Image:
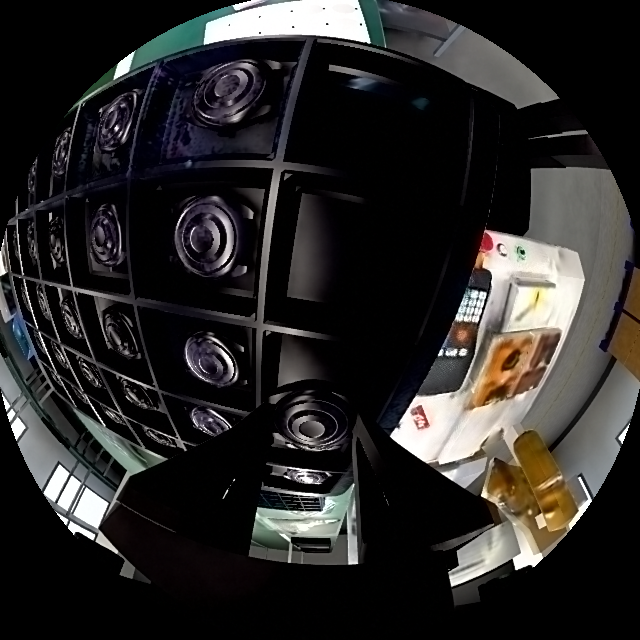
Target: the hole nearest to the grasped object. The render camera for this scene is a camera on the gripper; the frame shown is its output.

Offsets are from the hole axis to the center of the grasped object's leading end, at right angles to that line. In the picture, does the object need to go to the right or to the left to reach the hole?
It needs to go to the right.
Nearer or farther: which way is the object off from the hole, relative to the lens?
Farther
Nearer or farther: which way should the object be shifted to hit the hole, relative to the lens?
Nearer
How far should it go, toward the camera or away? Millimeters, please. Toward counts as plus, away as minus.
+3.3 mm
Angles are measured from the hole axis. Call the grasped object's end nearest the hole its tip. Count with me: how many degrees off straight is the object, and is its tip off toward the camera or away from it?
6 degrees, away from the camera.
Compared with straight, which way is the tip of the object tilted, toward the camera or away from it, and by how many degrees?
Away from the camera, 6°
